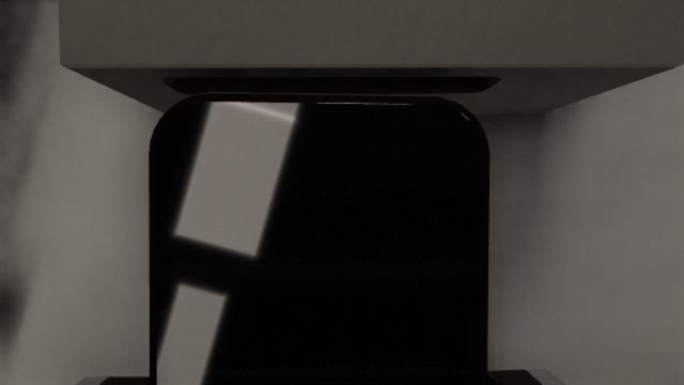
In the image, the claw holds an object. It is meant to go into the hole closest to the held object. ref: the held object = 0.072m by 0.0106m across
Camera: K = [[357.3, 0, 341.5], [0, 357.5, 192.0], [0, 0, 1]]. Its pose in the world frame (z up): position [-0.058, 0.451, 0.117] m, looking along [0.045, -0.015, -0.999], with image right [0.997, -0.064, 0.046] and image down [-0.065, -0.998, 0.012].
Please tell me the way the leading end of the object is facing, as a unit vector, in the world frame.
[0.07, 1.00, 0.00]

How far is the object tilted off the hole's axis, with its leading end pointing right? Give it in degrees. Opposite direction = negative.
1

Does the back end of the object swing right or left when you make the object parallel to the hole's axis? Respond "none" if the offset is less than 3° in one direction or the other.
none

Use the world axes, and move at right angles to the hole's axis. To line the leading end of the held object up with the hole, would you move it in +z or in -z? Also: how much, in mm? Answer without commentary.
-z, 4.7 mm

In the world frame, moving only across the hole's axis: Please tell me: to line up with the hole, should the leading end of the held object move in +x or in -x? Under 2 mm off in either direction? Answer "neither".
+x

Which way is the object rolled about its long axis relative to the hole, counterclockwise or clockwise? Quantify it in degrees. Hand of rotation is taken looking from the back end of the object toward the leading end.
0°

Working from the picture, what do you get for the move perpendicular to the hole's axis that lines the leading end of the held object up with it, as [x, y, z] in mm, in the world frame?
[2.7, -0.1, -4.7]

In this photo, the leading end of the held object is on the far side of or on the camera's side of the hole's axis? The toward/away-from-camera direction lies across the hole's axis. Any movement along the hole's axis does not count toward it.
camera's side

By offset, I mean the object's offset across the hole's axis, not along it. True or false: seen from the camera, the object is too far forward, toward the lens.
True

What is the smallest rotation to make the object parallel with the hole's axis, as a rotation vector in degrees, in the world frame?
[0, 0, 1]
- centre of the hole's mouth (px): (334, 86)
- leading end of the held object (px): (323, 96)
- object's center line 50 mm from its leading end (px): (322, 324)
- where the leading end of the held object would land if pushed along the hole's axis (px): (322, 80)
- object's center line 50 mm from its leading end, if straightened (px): (326, 324)
